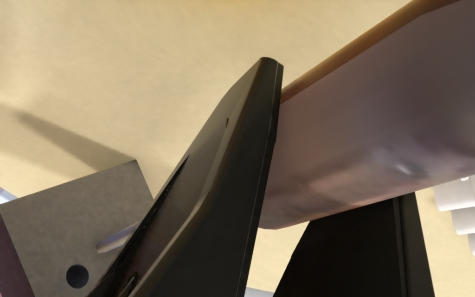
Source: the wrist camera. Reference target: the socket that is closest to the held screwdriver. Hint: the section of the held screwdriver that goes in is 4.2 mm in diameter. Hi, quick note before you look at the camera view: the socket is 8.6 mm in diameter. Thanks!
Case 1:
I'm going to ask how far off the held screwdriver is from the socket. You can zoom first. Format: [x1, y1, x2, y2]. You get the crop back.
[40, 187, 150, 297]
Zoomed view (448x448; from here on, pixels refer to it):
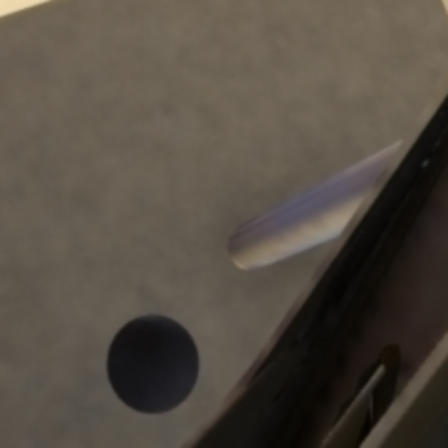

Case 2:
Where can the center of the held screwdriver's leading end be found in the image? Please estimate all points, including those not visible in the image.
(251, 246)

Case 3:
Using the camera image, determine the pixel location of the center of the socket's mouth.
(153, 363)

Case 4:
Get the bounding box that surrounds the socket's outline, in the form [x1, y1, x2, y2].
[106, 314, 199, 414]

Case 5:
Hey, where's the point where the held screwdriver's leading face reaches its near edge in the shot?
(228, 254)

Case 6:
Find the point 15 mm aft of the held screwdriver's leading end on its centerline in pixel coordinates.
(301, 222)

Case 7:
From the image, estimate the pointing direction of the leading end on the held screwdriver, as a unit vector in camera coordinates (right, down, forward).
[-0.48, 0.28, 0.83]

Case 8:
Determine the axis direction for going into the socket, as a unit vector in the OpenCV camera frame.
[-0.65, 0.33, 0.68]

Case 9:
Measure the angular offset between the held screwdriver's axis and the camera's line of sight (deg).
16.4

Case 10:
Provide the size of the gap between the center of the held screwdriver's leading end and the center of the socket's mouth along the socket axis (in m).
0.0148

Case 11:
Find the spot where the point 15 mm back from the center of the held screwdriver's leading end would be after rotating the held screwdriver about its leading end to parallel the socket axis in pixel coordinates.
(340, 208)

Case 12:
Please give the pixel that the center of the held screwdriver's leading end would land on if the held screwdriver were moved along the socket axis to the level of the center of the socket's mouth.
(172, 279)

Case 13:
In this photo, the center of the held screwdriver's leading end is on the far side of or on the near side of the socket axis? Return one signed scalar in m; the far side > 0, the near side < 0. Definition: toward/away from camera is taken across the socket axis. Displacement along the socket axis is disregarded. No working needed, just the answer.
0.0043

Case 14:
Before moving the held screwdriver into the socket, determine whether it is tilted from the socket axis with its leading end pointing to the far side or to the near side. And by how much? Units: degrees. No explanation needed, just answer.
13.2 deg to the far side

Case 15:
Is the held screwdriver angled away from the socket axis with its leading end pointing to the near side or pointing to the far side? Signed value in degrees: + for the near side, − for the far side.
-13.2
